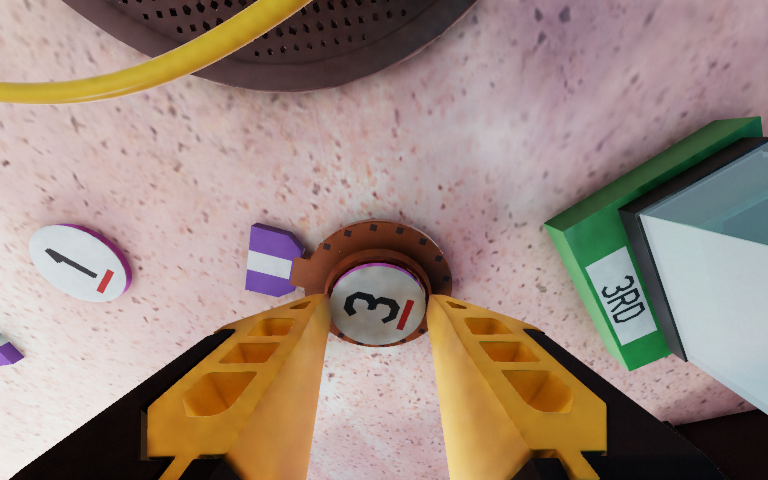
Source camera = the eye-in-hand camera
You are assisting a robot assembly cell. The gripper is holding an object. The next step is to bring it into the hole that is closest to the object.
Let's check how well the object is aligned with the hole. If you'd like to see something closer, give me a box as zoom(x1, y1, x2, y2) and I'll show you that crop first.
zoom(250, 230, 450, 430)
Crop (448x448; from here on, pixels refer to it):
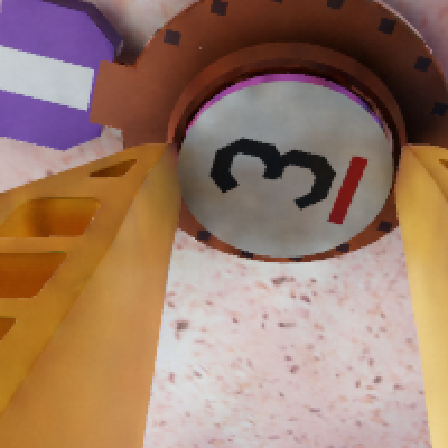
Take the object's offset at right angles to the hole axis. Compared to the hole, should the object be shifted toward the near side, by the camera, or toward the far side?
Toward the far side, 2.8 mm.
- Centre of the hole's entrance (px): (286, 161)
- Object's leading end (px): (286, 165)
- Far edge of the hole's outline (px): (284, 242)
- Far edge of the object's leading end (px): (284, 244)
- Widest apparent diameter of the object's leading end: 209 px
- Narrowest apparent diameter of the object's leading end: 171 px
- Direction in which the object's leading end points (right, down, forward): [-0.02, -0.37, 0.93]
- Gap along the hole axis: 4.9 mm
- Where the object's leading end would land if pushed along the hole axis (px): (286, 149)
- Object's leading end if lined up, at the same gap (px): (286, 177)
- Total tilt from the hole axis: 1°
